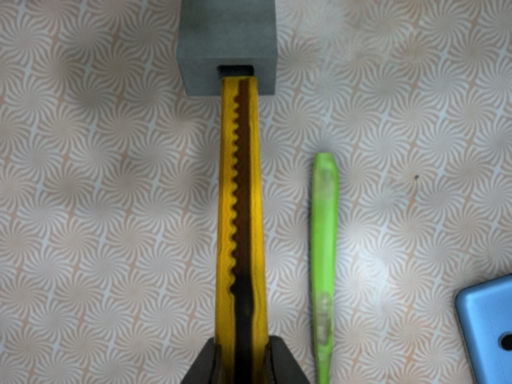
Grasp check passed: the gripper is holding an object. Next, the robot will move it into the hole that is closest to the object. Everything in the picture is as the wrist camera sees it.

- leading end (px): [239, 82]
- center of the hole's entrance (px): [235, 73]
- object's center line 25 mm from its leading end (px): [239, 131]
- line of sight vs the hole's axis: 48 degrees
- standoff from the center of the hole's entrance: 3.0 mm
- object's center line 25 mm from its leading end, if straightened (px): [239, 136]
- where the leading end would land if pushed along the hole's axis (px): [239, 76]
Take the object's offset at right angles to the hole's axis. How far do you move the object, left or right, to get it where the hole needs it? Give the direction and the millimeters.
1.6 mm left
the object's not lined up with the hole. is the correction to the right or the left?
to the left
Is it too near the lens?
No
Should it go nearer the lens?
Yes
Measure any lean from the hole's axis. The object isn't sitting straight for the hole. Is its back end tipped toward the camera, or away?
Toward
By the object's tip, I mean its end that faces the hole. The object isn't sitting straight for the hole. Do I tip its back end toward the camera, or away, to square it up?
Away
